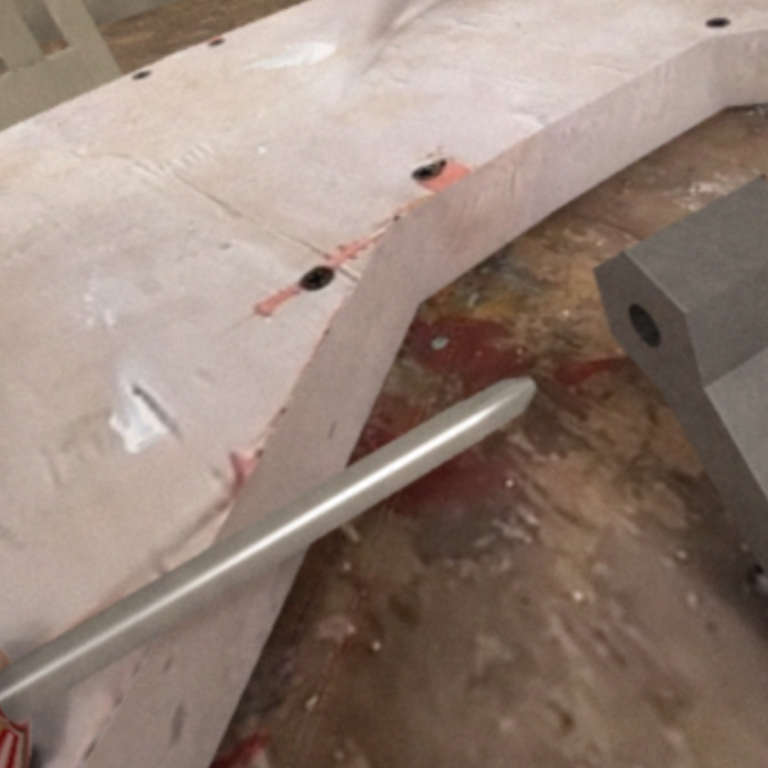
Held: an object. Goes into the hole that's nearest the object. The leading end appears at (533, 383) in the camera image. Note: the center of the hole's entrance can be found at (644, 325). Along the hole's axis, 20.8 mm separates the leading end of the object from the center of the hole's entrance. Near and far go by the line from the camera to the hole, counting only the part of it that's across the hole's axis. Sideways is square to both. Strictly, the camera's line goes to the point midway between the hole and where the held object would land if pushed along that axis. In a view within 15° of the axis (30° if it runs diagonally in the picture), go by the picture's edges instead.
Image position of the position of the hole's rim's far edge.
(635, 330)
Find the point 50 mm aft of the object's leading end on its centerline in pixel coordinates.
(196, 583)
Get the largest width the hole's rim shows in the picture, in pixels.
50 px
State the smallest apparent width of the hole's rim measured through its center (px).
21 px
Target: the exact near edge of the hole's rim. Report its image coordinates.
(653, 320)
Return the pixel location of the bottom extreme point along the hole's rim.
(658, 347)
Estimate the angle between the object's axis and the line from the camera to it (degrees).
75°
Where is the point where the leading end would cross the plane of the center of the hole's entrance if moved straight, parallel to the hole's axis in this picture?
(646, 316)
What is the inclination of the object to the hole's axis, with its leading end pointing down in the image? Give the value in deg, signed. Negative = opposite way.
0
